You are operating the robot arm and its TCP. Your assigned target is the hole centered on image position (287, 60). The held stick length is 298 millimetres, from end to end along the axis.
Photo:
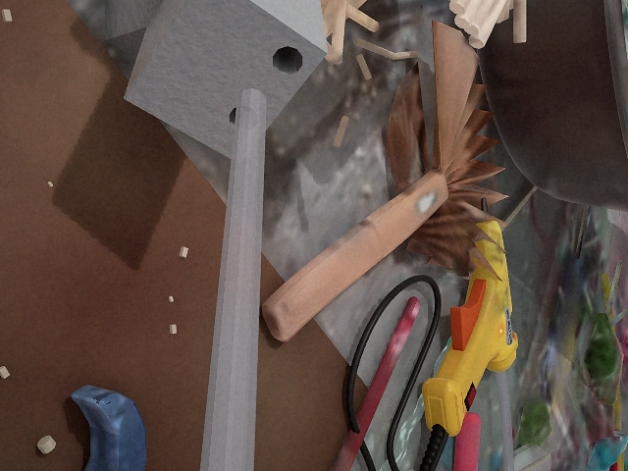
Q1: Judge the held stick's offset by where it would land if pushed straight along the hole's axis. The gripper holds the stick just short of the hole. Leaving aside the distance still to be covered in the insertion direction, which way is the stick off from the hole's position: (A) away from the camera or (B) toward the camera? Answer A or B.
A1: A
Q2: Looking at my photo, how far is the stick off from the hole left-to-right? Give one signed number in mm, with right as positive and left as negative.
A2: -8.9 mm
